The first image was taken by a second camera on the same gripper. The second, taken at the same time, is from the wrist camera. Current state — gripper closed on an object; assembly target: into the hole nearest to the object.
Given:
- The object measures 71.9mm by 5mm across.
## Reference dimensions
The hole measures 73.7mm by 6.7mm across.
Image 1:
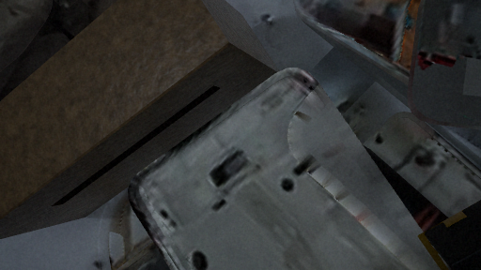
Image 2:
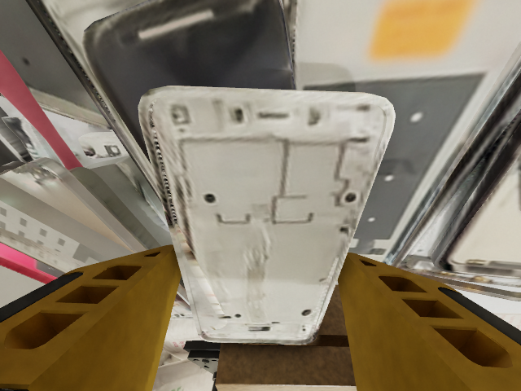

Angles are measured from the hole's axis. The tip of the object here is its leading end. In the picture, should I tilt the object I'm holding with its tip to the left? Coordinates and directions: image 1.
No
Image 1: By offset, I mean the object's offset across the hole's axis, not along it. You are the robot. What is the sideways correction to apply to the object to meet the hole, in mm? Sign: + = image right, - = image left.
-24.5 mm
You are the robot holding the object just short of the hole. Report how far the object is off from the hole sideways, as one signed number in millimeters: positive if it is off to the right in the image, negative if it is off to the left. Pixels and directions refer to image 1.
+24.5 mm
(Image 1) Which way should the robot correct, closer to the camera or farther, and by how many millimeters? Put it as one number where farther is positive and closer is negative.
+13.3 mm
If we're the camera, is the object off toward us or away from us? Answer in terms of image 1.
toward us
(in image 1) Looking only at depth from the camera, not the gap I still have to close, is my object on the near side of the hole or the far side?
It's on the near side.
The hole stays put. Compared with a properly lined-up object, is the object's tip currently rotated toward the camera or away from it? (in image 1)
The tip is rotated 5° toward the camera.
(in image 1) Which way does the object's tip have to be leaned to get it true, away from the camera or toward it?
Away
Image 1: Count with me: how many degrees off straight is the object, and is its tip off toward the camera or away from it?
5 degrees, toward the camera.
